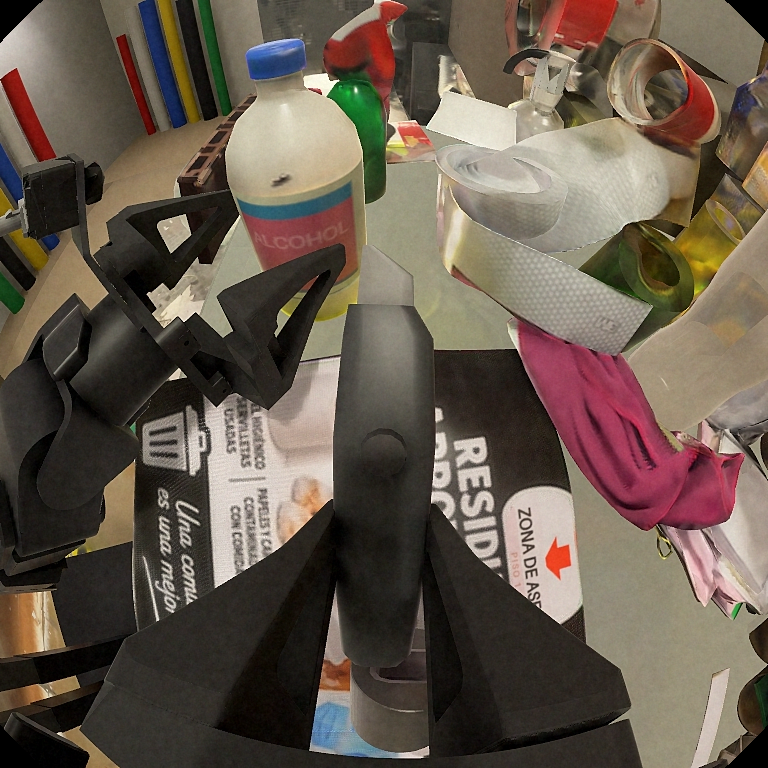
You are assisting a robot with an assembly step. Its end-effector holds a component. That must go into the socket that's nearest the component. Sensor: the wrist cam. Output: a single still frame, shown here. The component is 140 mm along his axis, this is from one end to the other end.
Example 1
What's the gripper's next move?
Move the component 13 mm right and 5 mm farther from the camera. Then push it straight in.
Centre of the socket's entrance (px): [409, 665]
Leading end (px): [375, 657]
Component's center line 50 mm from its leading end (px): [380, 559]
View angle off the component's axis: 38 deg
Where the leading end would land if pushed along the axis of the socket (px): [374, 670]
